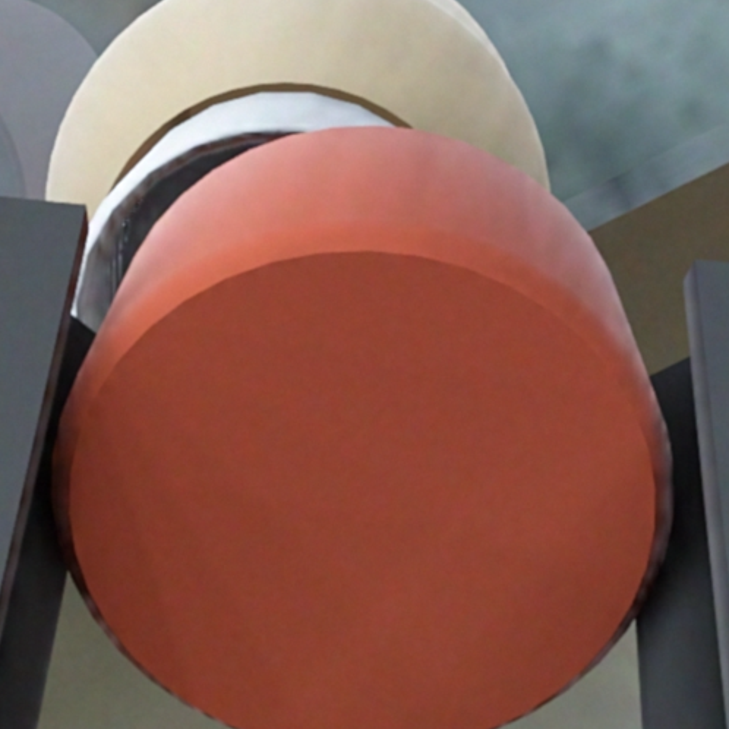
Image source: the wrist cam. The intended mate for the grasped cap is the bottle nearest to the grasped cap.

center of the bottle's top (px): (276, 329)
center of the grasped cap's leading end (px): (369, 372)
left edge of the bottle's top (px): (61, 314)
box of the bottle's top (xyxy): [62, 118, 489, 527]
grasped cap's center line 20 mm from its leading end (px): (362, 520)
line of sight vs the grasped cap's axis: 28°
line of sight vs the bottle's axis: 18°
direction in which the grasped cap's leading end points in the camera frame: [0.00, -0.34, 0.94]
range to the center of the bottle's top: 11.4 cm
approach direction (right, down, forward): [-0.03, -0.19, 0.98]
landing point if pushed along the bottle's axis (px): (367, 333)
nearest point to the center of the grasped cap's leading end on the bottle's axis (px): (269, 367)
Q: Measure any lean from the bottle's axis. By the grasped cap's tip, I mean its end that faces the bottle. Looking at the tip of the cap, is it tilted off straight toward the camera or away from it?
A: Toward
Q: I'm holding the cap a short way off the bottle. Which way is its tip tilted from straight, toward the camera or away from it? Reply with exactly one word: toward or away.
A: toward
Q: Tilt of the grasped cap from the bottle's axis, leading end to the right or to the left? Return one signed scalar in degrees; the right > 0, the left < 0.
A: 1
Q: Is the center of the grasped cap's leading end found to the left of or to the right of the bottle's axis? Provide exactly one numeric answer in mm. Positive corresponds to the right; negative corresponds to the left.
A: 7.7
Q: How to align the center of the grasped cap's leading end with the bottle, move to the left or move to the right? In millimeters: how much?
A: left, 7.7 mm
